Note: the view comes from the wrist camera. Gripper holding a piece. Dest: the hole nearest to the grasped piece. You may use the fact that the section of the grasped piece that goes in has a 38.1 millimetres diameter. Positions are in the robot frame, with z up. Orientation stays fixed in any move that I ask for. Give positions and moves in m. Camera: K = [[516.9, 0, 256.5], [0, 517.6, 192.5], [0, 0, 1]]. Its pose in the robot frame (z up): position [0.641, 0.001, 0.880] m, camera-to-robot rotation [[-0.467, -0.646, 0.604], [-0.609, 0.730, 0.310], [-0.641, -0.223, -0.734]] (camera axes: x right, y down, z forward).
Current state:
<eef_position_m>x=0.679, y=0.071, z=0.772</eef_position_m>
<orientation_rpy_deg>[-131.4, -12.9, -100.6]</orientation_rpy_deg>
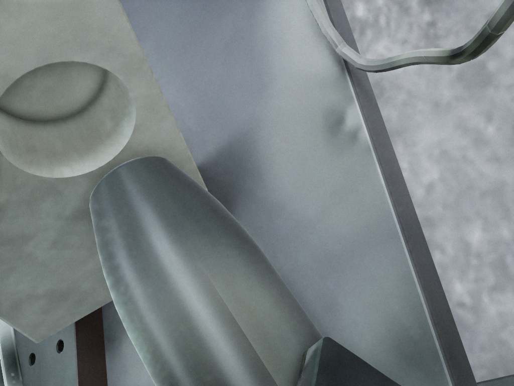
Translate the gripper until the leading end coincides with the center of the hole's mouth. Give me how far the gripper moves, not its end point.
x=0.020, y=-0.001, z=0.014
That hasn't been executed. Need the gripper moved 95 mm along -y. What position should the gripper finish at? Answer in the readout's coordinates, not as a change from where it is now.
x=0.679, y=-0.024, z=0.772
